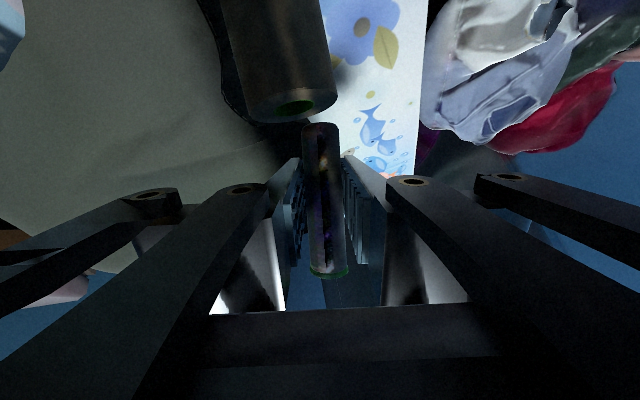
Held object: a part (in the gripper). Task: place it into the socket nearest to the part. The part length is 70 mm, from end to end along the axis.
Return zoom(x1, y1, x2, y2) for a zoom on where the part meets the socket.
zoom(190, 10, 470, 290)
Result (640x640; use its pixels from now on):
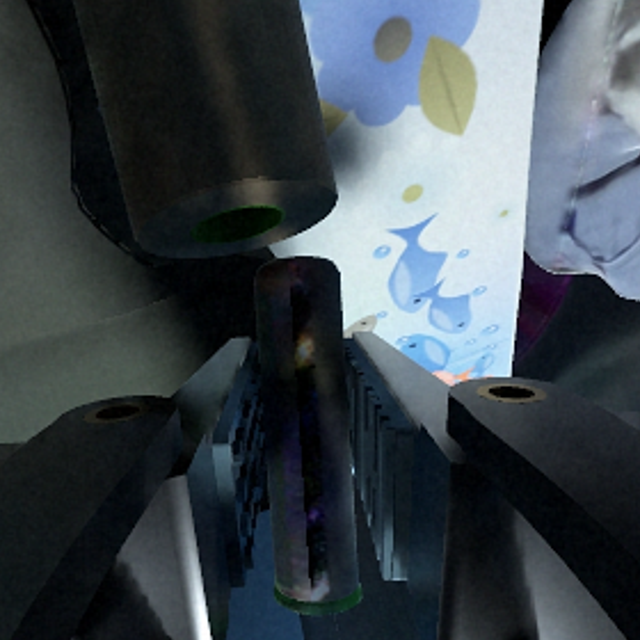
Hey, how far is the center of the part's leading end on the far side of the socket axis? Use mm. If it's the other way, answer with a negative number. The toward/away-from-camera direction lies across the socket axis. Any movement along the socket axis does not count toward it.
-5
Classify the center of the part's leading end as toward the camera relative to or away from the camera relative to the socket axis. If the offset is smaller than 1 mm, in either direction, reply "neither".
toward
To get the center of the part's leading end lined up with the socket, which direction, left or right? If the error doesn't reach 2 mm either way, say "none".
left
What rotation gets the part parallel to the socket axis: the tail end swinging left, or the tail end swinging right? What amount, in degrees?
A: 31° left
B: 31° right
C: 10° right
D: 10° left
C
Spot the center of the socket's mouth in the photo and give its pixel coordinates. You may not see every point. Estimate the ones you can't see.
(238, 226)
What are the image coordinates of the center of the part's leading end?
(296, 268)
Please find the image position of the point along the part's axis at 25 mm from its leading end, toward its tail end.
(302, 390)
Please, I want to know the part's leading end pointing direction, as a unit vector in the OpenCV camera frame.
[-0.05, -1.00, -0.07]
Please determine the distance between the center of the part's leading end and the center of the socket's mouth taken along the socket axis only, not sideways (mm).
12
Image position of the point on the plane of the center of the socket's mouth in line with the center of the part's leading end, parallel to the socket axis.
(283, 207)
